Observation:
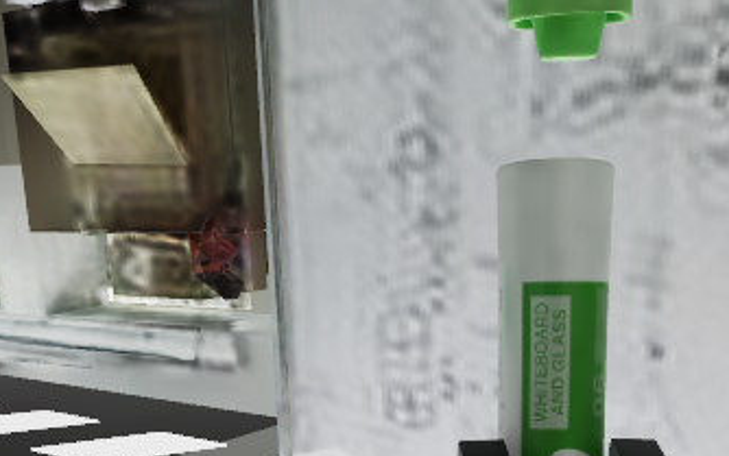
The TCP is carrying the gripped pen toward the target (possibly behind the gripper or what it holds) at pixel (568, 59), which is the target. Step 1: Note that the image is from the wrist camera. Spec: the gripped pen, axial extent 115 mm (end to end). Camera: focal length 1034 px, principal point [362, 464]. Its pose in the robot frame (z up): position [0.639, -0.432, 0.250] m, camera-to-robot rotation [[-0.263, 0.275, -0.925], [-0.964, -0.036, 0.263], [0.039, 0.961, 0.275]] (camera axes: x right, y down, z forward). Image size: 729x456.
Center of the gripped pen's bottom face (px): [554, 166]
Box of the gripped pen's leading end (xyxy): [496, 156, 614, 174]
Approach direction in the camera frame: [-0.04, -0.96, -0.27]
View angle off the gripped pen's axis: 81 deg
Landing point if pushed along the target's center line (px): [556, 59]
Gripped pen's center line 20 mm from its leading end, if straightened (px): [553, 293]
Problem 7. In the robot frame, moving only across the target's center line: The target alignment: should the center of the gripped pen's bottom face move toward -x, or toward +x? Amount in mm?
Hard to tell from this view: somewhere between 9.0 mm -x and 4.0 mm +x. I'd look again from closer, or from another side.
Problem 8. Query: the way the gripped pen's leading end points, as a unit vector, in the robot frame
[-0.15, 0.01, -0.99]
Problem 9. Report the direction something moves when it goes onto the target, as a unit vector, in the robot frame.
[0.00, 0.00, -1.00]
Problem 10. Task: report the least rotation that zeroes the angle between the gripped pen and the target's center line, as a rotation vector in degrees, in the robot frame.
[-1, -9, 0]
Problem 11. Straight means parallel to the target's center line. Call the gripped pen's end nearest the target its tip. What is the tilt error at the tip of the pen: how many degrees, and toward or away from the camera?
9° away from the camera
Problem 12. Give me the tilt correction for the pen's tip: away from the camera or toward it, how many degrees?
Toward the camera, 9°
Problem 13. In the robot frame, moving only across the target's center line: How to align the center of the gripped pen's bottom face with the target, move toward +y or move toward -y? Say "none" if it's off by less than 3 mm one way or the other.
none
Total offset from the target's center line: 1.8 mm
